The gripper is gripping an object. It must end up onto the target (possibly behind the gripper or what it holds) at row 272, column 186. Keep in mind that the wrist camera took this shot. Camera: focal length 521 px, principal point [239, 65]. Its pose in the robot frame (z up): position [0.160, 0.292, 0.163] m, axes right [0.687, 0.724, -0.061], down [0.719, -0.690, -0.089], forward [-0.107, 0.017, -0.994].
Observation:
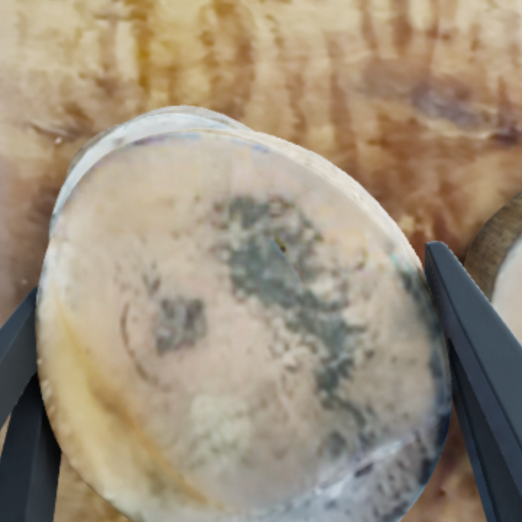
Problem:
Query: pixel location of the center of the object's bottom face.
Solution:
[251, 294]
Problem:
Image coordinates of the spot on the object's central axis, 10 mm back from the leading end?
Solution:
[245, 309]
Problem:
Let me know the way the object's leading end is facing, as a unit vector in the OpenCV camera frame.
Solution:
[0.14, 0.13, 0.98]
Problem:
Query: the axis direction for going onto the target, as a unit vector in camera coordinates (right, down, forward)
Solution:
[0.06, 0.09, 0.99]
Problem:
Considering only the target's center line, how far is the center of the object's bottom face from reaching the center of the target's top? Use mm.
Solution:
9 mm
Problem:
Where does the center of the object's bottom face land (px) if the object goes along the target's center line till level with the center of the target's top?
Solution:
[253, 281]
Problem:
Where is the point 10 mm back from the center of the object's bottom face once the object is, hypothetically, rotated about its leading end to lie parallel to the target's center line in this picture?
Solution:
[249, 312]
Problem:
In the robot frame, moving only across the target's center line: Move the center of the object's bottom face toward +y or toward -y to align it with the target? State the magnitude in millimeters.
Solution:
10 mm -y
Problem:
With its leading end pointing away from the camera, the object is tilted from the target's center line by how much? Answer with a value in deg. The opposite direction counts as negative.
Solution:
1
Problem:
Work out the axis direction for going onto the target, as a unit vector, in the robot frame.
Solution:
[0.00, 0.00, -1.00]
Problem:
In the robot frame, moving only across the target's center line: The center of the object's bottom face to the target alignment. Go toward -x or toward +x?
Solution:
-x
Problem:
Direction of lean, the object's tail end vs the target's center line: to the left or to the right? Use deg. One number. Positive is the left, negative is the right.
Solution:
5
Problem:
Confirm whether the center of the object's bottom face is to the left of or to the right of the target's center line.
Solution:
right
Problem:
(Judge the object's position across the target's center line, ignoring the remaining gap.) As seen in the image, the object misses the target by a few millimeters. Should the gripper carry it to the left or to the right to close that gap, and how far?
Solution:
To the left, 16 mm
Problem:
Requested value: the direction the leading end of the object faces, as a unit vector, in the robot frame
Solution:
[0.09, 0.03, -1.00]
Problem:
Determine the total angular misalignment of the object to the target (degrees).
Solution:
5
